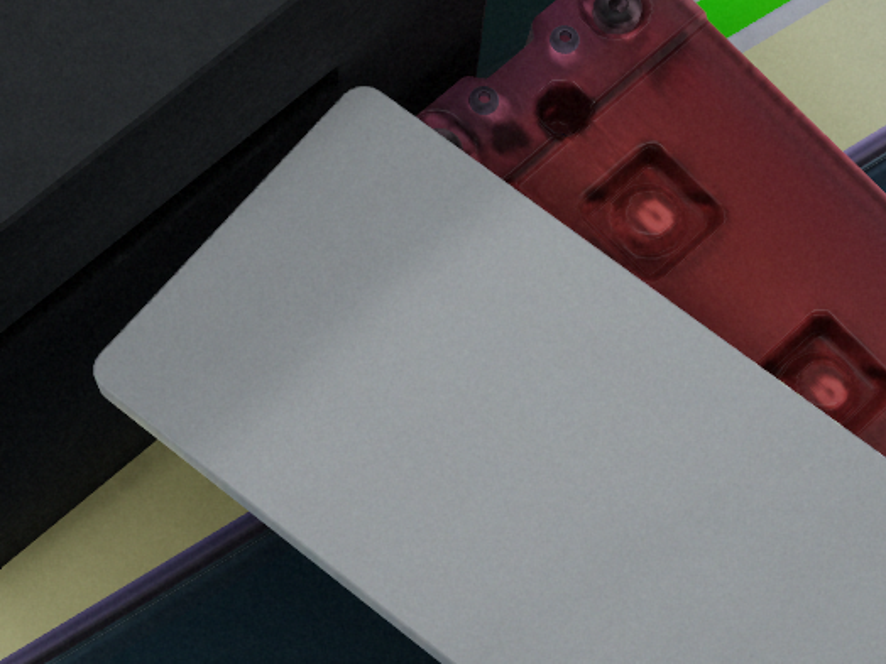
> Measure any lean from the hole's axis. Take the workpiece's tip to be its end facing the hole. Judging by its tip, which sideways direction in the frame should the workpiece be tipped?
Right
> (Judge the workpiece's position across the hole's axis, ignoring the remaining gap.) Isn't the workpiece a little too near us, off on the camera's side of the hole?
No
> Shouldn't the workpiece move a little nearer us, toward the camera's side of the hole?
Yes
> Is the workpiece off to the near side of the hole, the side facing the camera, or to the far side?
far
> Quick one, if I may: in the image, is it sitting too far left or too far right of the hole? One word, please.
right
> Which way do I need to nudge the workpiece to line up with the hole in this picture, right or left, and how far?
Left, 3.5 mm
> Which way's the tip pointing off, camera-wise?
Away from the camera.
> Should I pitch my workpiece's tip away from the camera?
No.
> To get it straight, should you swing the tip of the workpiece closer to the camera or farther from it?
closer
